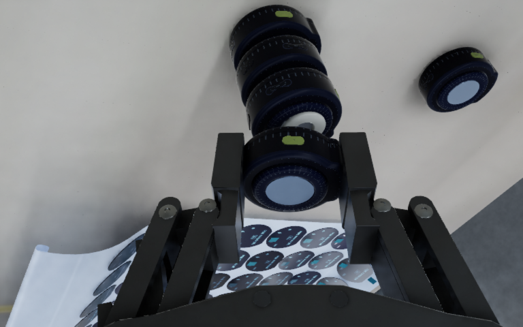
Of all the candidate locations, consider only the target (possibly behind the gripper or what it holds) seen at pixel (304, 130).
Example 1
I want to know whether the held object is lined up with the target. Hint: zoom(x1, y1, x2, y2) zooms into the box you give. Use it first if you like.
zoom(210, 70, 370, 230)
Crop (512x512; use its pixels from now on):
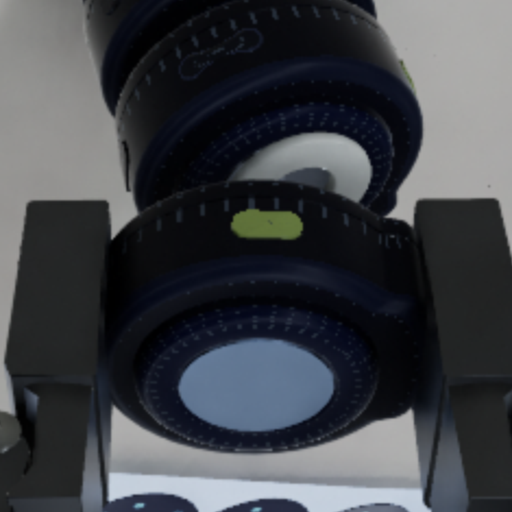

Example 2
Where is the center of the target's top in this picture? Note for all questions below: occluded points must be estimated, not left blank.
(302, 193)

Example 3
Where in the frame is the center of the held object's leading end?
(262, 282)

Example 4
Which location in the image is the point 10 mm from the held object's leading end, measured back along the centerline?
(265, 368)

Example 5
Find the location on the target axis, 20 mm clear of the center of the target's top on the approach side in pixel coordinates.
(365, 363)

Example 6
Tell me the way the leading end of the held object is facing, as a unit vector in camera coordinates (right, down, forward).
[0.01, -0.78, 0.62]

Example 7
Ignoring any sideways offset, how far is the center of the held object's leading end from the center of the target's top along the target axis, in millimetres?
7.5 mm

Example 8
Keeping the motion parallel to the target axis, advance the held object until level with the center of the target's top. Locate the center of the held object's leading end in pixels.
(241, 221)

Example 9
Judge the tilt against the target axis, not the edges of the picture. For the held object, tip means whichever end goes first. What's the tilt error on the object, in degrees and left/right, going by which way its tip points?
13° right

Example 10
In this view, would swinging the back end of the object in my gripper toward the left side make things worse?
Yes

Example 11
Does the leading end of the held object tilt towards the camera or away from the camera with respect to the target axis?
Away

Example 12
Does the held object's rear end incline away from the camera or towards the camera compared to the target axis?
Towards

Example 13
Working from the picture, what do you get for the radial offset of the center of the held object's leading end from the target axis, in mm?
6.4 mm

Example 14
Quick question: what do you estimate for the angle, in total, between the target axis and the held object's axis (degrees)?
14 deg
